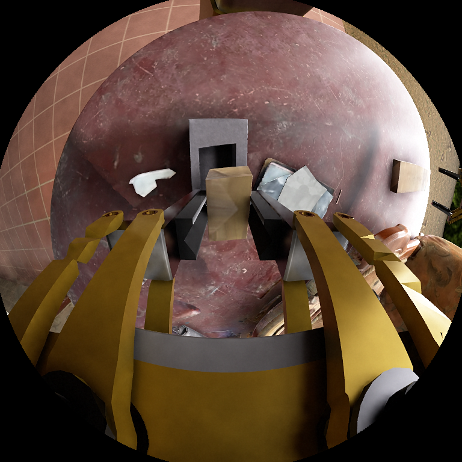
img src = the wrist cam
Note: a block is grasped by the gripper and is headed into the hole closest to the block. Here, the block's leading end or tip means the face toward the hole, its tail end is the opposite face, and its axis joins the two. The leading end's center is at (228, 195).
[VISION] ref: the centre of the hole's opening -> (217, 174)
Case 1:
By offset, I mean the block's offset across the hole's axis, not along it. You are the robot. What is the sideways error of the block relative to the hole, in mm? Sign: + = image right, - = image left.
+7.4 mm
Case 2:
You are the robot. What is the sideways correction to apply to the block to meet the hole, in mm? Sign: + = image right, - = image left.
-7.4 mm
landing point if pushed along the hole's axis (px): (226, 193)
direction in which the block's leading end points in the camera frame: [-0.02, -0.58, 0.81]
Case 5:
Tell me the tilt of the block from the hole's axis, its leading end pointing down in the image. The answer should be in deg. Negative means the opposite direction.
-7
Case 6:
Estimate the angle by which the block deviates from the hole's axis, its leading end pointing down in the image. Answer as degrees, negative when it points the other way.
-7
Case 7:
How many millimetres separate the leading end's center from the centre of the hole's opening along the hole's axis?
Hard to tell when looking along the axis: probably 3 to 19 mm. A look from the side would help.
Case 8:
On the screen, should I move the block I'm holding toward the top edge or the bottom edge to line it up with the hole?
top
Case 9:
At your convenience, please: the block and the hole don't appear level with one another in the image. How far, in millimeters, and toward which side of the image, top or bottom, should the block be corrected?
Toward the top, 17.0 mm
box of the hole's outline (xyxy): [198, 143, 236, 205]
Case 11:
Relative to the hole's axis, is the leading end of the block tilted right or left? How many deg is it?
9 deg right
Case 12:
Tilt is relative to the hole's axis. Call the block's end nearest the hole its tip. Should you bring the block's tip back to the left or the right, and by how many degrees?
The left, 9°
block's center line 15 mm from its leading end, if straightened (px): (231, 201)
